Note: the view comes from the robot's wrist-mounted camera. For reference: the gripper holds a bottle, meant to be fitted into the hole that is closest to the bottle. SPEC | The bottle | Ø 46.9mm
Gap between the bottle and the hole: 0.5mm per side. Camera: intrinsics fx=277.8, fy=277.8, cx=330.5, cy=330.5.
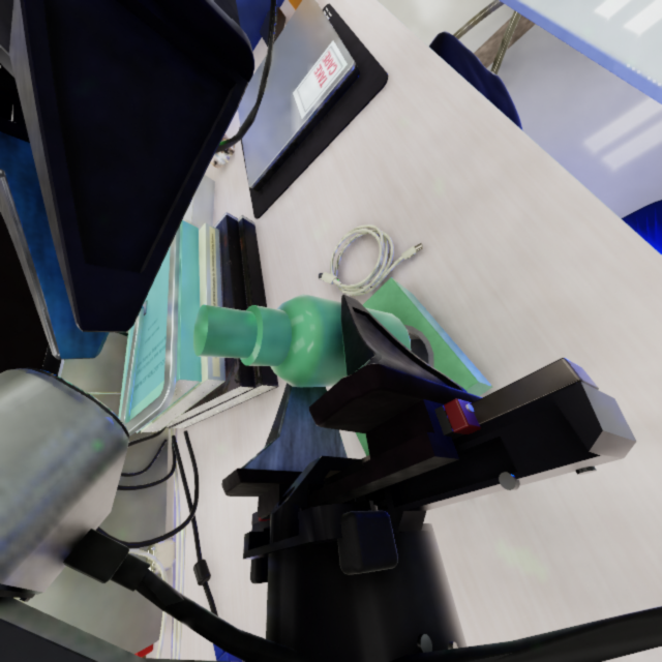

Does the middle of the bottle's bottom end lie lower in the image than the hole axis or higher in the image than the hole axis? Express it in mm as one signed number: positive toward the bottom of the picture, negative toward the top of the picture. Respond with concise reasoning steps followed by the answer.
Leading end at [381, 348], hole at [395, 361]
Gap along the axis ≈ 25.1 mm
Pushed straight in, it lands at [399, 354]
Its miss has a component of 7.3 px toward the top of the picture
Scale that way ≈ 1.38 px/mm
Offset = 7.3 / 1.38 = 5.3 mm
=> -5.3

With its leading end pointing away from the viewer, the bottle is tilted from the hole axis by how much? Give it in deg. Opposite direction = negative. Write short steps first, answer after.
Leading end at [381, 348]
50 mm back along its center line: [321, 342]
If it were straight, that would be at [334, 331]
The difference has a component of 10.4 px away from the viewer
At about 1.38 px/mm, that's 10.4 / 1.38 = 7.5 mm
Its rear end leans asin(7.5 / 50) = 9° that way, so its leading end points toward the viewer
=> -9

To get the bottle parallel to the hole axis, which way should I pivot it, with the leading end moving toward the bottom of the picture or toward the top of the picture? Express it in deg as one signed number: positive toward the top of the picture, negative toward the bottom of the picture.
-9

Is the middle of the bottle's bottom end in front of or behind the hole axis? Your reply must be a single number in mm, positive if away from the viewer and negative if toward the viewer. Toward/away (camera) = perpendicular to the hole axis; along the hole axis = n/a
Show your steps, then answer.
Leading end at [381, 348], hole at [395, 361]
Gap along the axis ≈ 25.1 mm
Pushed straight in, it lands at [399, 354]
Its miss has a component of 1.0 px toward the viewer
Scale that way ≈ 1.26 px/mm
Offset = 1.0 / 1.26 = 0.8 mm
=> -0.8

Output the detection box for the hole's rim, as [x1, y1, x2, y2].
[367, 329, 428, 395]

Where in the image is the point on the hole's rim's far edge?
[369, 352]

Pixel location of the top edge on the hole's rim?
[406, 329]

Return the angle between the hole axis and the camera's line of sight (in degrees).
28

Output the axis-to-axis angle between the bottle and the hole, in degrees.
12
